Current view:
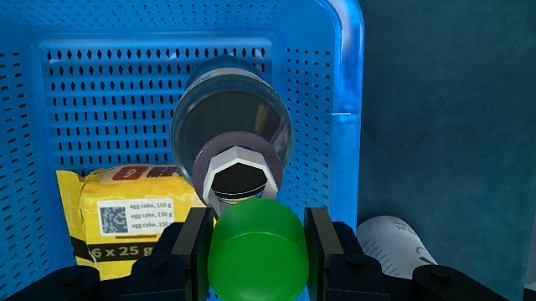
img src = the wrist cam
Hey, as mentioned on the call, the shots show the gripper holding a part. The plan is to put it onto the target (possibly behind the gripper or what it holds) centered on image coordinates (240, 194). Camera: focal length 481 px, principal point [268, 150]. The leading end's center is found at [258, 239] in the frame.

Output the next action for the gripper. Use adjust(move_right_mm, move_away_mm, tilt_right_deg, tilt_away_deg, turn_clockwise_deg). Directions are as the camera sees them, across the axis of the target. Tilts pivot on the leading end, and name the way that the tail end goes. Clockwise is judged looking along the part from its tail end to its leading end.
adjust(-3.3, -14.3, 6, -5, 0)
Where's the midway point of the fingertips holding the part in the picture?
[258, 243]
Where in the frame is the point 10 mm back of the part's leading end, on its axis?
[258, 256]
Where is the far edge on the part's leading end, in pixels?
[265, 277]
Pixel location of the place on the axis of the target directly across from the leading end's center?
[241, 201]
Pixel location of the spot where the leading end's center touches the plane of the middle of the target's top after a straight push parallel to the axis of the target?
[257, 230]
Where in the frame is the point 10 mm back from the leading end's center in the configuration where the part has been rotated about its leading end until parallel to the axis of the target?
[261, 253]
